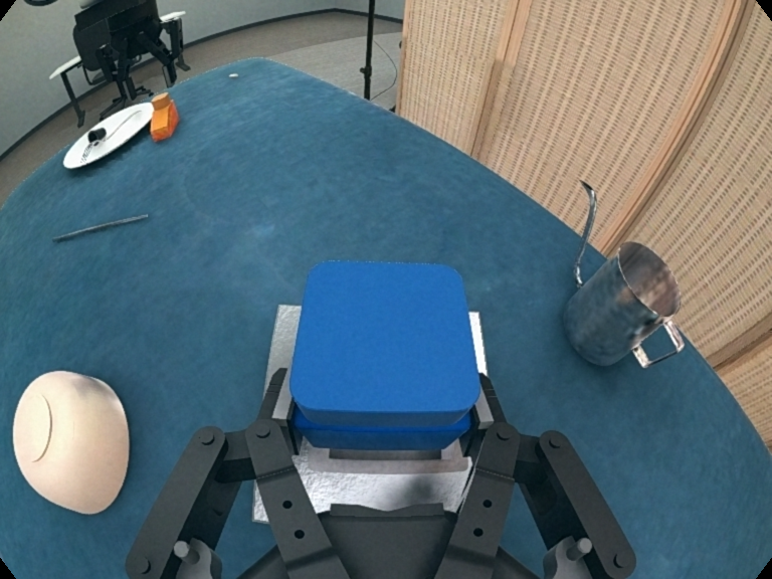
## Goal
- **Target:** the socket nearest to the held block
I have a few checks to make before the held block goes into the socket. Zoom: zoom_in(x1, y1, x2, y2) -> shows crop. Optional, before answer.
zoom_in(240, 270, 470, 500)
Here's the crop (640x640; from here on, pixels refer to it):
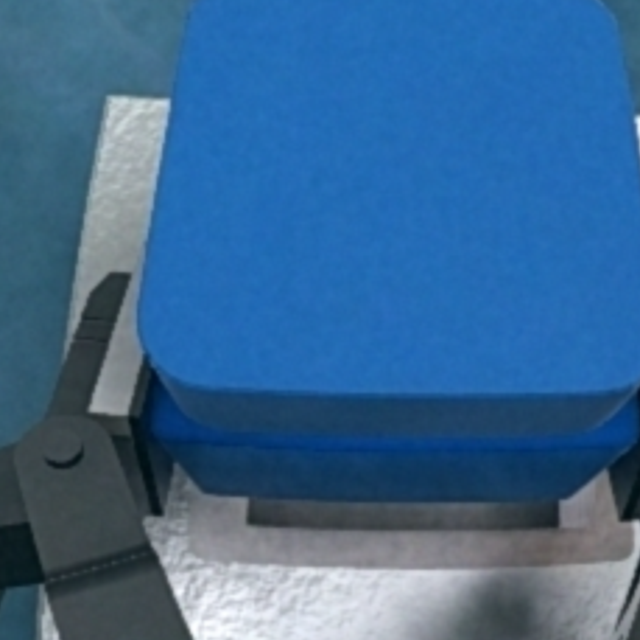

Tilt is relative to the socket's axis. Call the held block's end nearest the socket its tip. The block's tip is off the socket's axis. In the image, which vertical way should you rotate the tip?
Up

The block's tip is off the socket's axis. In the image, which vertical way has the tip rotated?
Down

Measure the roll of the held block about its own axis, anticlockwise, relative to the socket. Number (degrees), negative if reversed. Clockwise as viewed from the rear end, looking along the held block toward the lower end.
0

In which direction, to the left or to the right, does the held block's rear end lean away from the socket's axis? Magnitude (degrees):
0°

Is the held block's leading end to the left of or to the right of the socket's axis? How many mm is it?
5.0 mm left

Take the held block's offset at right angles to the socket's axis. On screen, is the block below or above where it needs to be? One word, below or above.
above

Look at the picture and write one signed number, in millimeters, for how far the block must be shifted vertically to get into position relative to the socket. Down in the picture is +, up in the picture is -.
+3.8 mm

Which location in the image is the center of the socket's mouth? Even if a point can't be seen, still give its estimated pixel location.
(415, 356)

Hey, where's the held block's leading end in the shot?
(388, 328)

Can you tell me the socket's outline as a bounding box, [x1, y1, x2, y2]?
[228, 190, 596, 526]

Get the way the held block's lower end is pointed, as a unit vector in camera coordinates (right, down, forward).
[-0.05, 0.62, 0.78]

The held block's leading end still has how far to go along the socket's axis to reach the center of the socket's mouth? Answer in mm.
Can't tell exactly from nearly end-on: about 0 to 15 mm. A look from the side would help.

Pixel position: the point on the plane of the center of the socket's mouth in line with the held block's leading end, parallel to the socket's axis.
(387, 336)

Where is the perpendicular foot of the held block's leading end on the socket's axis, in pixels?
(417, 349)

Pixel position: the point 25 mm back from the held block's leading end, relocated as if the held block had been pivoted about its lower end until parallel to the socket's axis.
(395, 283)
